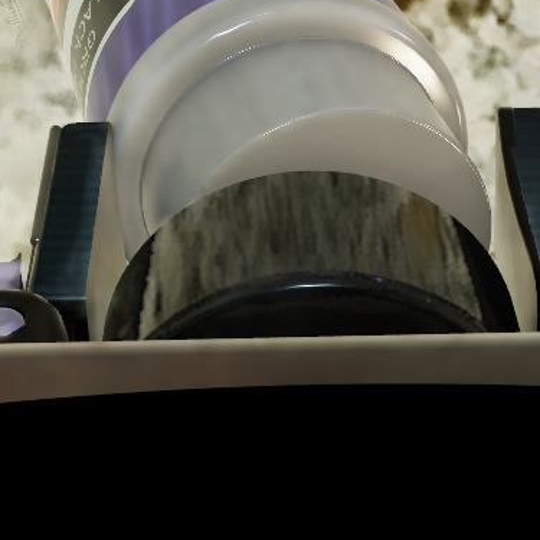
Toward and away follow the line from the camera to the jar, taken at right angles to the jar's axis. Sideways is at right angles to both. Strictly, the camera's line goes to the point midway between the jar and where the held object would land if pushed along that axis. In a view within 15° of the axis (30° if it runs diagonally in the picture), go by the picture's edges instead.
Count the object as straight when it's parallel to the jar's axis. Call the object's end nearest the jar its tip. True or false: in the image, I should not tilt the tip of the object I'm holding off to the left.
False

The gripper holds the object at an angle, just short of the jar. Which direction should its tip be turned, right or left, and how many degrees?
Left, 11 degrees

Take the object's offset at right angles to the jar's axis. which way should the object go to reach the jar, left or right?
right

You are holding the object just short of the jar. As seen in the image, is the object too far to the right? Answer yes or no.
No

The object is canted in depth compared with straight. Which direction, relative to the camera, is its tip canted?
Away from the camera

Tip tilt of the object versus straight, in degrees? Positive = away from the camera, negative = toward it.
+8°

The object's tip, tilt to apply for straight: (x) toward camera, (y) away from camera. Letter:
x
